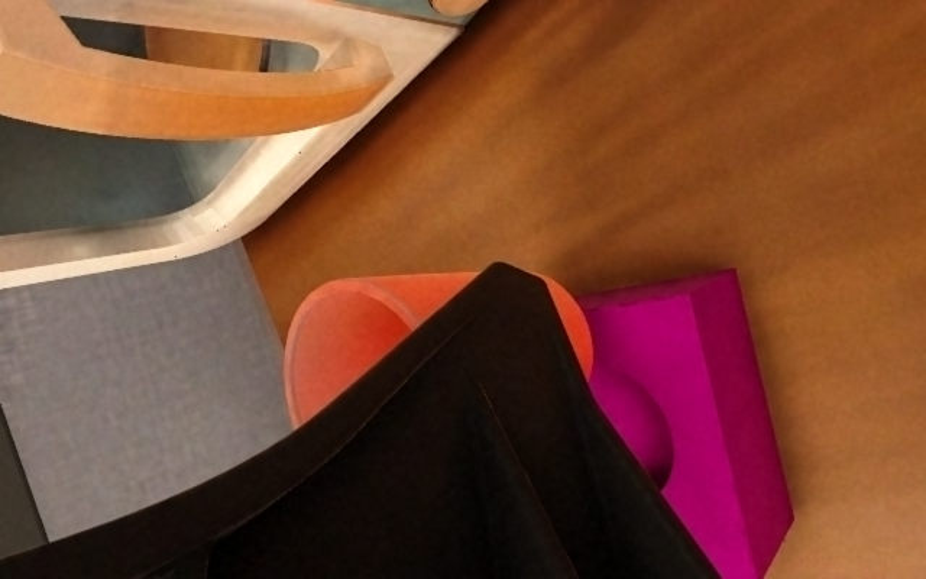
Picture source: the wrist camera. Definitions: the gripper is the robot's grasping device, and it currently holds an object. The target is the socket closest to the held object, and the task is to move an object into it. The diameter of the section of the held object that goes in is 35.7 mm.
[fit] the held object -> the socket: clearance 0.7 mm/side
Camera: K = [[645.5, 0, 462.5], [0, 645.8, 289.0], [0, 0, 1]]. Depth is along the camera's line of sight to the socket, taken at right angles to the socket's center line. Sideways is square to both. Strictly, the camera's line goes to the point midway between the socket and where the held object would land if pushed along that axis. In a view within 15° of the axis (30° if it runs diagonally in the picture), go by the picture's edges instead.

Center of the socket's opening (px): [598, 435]
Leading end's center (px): [532, 342]
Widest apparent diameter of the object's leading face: 144 px
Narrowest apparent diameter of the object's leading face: 113 px
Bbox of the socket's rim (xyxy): [534, 361, 673, 509]
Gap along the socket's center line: 12.3 mm
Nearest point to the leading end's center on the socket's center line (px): [573, 455]
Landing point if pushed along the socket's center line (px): [560, 328]

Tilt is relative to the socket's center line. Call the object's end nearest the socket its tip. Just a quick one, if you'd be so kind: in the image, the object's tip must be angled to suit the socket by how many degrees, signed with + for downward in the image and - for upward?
-2°
